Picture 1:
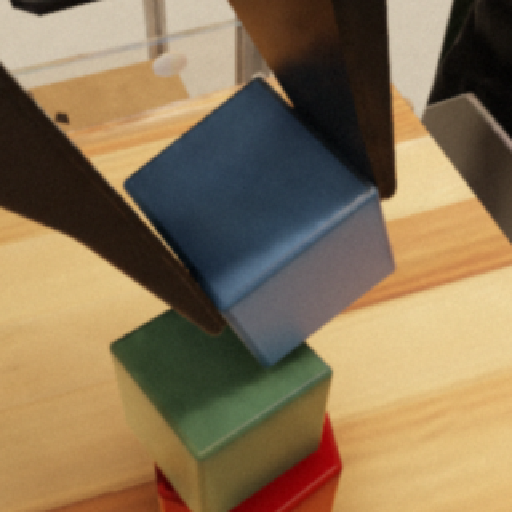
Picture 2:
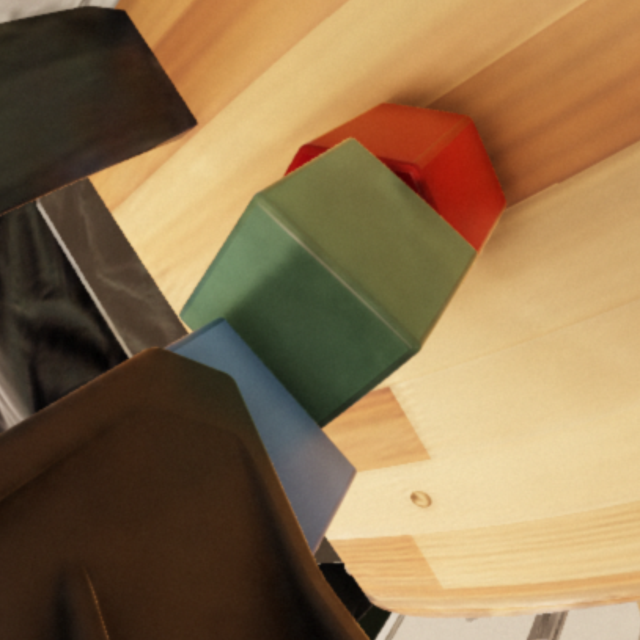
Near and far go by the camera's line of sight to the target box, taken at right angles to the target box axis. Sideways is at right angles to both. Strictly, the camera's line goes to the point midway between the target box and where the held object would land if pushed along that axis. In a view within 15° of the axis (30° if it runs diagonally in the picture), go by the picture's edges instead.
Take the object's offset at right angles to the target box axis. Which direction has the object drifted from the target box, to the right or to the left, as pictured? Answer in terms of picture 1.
It has drifted to the right.

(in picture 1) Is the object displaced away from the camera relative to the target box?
Yes

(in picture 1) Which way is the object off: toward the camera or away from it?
Away from the camera, 16.3 mm.

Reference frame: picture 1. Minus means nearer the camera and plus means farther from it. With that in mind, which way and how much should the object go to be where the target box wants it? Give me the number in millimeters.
-16.3 mm

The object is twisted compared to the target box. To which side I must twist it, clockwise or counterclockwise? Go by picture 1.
Counterclockwise

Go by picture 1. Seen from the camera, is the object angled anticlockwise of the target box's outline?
No

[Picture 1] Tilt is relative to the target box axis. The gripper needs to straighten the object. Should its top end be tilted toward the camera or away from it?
away

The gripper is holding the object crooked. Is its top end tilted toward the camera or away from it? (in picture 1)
toward

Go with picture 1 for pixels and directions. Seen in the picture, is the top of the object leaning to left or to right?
left

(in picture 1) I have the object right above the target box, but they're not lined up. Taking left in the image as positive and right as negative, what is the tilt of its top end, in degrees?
15°

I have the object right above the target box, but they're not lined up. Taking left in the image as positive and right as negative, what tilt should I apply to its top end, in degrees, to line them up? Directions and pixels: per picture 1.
-15°
